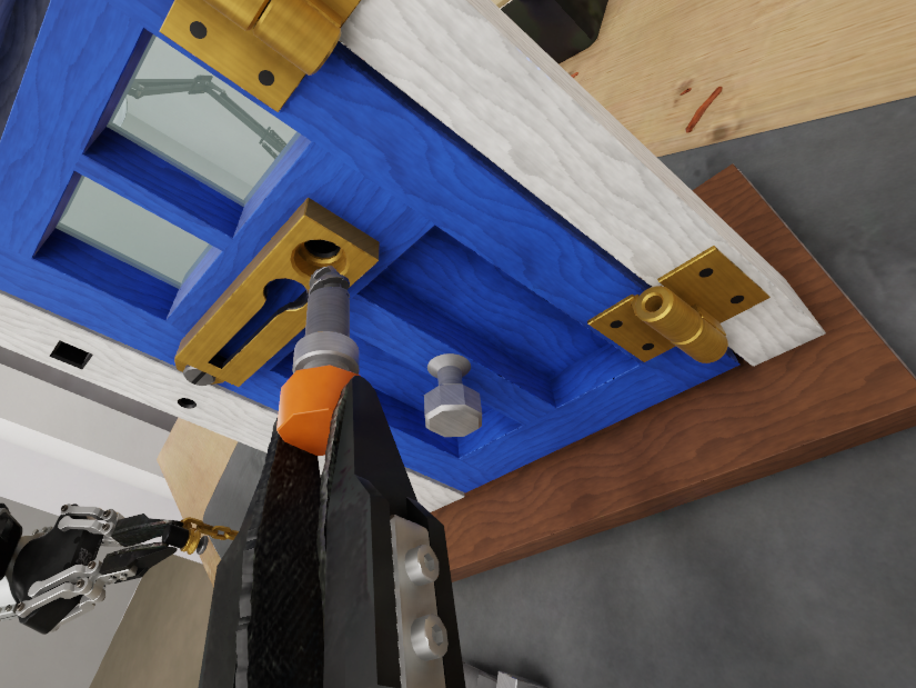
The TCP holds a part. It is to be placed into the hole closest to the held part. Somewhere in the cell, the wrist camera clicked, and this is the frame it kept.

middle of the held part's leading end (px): [330, 267]
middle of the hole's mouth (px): [320, 261]
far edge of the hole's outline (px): [317, 279]
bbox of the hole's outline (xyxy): [293, 240, 346, 280]
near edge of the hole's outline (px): [322, 240]
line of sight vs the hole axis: 43 deg
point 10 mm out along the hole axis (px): [316, 282]
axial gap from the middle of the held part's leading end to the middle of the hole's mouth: 12 mm
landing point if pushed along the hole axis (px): [333, 241]
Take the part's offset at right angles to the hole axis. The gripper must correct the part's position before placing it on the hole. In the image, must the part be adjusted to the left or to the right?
To the left
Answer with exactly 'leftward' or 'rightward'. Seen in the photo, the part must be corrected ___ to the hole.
leftward
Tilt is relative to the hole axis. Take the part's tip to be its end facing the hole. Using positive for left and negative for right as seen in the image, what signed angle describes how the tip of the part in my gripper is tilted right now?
4°
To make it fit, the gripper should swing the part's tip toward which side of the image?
Right
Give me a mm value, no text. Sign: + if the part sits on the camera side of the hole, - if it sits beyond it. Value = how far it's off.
9
